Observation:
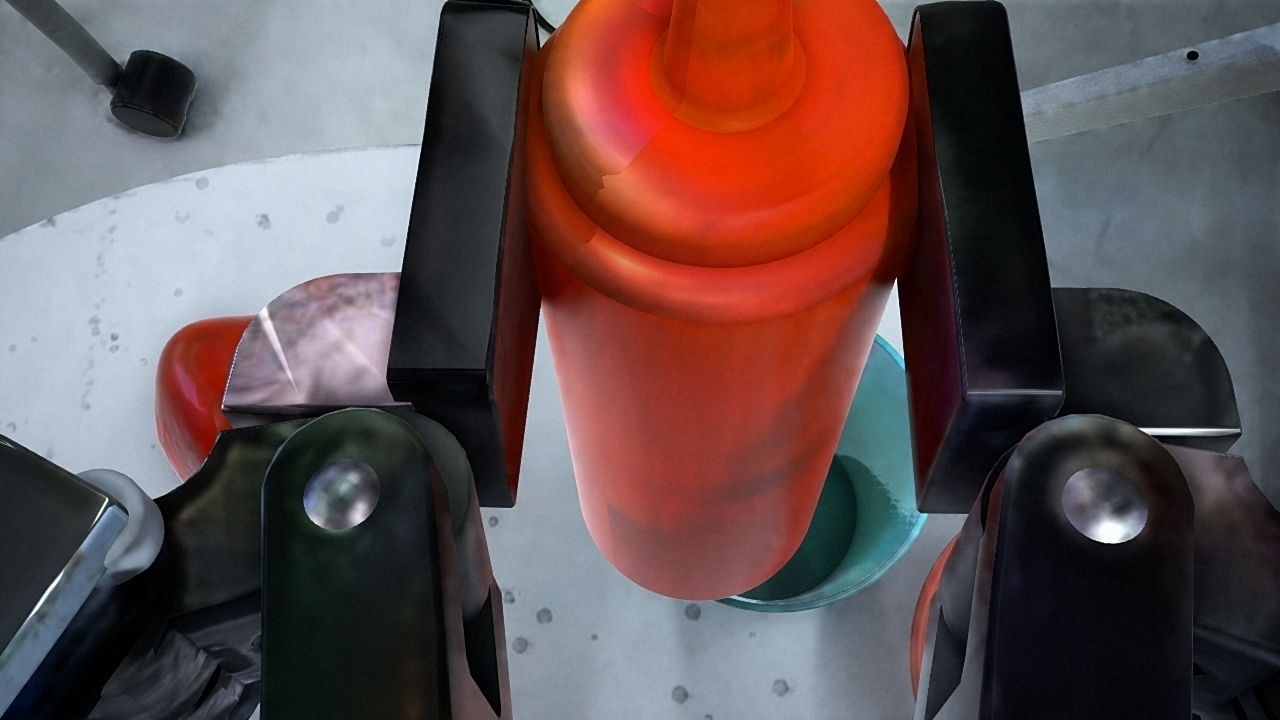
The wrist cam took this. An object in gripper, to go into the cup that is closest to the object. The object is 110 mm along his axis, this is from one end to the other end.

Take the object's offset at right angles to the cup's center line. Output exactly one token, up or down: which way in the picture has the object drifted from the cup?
down
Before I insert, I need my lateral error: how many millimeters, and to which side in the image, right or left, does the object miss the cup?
11 mm, left
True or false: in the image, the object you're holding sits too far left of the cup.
True
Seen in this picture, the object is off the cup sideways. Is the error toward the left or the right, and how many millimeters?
Toward the left, 11 mm
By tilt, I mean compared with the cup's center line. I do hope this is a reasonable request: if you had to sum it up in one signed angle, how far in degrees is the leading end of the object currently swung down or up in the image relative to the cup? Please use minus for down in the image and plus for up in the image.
-6.0°
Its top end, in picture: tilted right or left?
right
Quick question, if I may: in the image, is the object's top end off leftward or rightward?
It is off 4.3° rightward.
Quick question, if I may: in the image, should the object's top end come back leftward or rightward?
It should come back 4.3° leftward.
